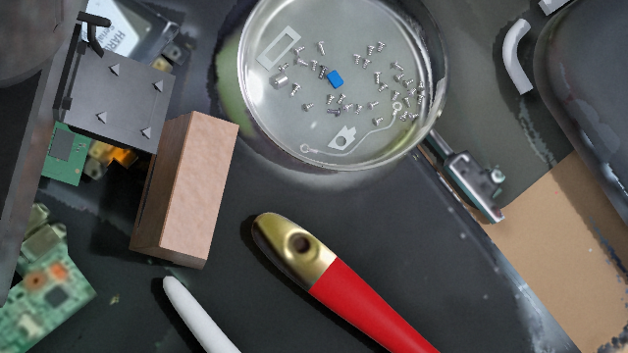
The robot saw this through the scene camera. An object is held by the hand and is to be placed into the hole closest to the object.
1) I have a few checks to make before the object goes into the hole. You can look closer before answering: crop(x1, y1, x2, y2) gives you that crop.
crop(30, 70, 220, 260)
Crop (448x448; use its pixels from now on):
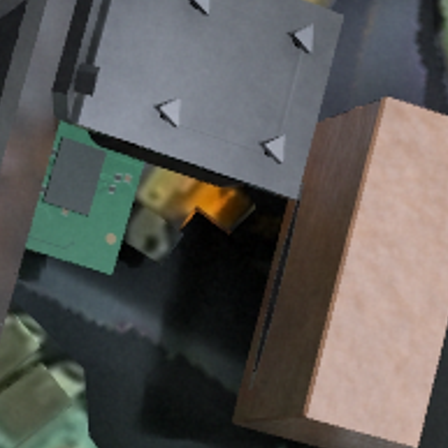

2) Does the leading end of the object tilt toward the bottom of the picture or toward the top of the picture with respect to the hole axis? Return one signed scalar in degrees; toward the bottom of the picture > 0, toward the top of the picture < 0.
+2

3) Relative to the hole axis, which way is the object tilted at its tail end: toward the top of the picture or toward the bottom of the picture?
Up
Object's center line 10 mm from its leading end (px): [80, 173]
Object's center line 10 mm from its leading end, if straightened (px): [78, 174]
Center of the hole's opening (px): [276, 285]
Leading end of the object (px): [135, 191]

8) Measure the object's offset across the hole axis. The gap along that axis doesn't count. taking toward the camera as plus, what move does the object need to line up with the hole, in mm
+6 mm

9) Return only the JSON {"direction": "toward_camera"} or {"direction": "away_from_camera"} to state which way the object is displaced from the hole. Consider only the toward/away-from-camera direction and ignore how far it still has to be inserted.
{"direction": "away_from_camera"}
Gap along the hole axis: 0.027 m

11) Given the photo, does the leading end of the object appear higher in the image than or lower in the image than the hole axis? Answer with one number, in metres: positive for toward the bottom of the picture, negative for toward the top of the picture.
-0.008
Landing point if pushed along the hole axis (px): [281, 235]

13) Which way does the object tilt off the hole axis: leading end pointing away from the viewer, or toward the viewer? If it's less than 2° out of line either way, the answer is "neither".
Away

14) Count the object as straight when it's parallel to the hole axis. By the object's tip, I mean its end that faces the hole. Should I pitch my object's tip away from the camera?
No.
